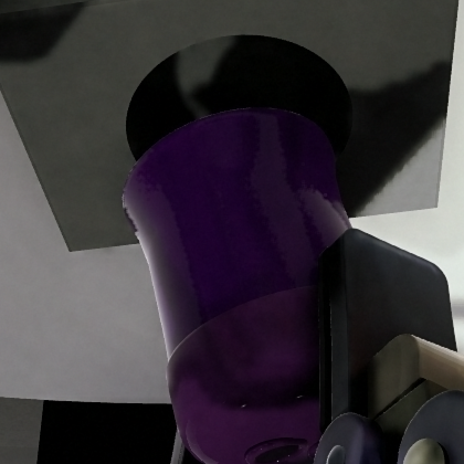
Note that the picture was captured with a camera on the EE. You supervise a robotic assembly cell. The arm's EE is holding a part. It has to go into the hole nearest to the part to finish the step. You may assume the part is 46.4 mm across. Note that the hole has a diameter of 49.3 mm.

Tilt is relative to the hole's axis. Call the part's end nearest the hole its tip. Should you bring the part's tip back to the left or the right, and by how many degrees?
The right, 11°
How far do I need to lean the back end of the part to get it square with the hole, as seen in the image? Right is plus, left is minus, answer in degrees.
-11°
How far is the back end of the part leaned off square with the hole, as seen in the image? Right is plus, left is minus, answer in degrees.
11°
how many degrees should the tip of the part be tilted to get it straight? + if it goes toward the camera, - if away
-9°
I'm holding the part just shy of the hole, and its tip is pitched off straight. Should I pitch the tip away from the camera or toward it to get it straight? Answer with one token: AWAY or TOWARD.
AWAY
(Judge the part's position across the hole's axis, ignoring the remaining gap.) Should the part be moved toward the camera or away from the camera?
toward the camera
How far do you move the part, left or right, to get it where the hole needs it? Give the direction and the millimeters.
3 mm right
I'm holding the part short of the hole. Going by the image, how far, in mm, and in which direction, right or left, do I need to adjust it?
3 mm, right
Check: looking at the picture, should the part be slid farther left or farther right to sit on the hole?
Farther right
